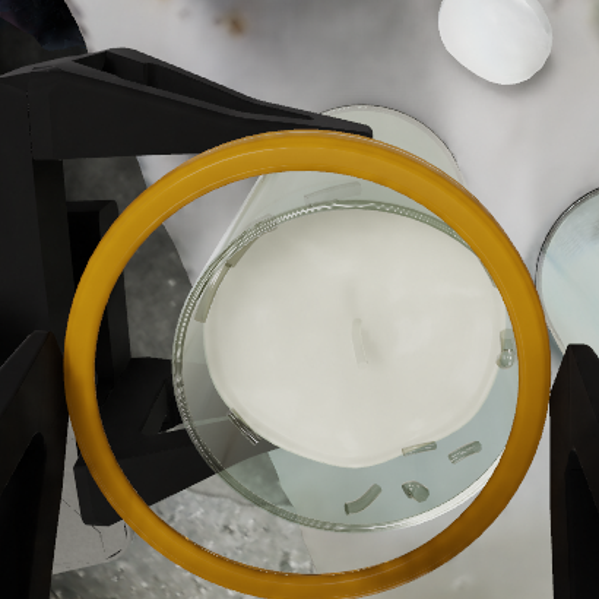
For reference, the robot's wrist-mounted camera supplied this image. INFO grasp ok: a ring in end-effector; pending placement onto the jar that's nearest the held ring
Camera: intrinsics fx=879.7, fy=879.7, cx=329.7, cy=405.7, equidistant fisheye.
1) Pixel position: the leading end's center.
(306, 372)
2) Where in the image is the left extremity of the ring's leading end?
(73, 350)
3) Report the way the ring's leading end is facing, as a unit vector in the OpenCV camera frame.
[0.02, -0.33, 0.94]
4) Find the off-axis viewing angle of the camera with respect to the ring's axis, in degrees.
17.2
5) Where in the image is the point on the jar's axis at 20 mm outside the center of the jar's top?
(351, 431)
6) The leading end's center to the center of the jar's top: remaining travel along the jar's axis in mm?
23.9 mm
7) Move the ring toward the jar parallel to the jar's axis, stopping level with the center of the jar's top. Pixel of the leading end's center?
(315, 319)
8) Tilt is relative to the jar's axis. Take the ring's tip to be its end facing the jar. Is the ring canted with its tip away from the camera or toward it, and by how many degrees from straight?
Tip away from the camera, 7.2°
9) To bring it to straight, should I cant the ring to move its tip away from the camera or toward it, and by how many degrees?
Tip toward the camera, 7.2°
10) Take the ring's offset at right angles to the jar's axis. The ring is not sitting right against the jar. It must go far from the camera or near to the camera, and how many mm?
Far from the camera, by 11.6 mm.
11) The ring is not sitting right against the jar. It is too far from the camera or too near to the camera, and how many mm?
Too near to the camera, by 11.6 mm.
